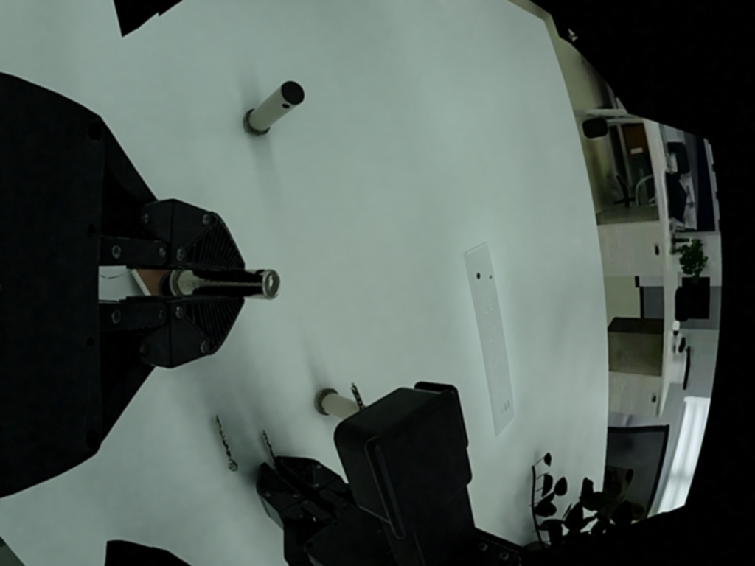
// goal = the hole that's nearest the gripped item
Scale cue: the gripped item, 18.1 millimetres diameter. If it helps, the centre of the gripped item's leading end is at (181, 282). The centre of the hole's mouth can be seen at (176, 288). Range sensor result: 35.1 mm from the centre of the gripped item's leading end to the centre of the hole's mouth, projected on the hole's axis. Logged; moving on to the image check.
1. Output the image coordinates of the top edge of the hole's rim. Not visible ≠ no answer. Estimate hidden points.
(176, 273)
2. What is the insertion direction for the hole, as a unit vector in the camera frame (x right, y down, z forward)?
[-0.66, 0.00, 0.75]
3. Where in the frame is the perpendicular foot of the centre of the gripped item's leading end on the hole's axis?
(188, 289)
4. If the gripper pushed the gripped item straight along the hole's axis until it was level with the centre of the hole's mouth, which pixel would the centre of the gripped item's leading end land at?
(170, 282)
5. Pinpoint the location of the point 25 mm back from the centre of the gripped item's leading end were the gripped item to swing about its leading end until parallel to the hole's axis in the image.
(191, 281)
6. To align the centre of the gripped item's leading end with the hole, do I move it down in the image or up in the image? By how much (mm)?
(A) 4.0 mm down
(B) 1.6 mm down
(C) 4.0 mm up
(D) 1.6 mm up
A
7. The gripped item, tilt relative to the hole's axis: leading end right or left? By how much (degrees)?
28° left
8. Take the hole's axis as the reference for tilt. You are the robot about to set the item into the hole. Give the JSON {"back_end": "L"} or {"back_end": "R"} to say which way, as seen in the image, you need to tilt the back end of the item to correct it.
{"back_end": "L"}
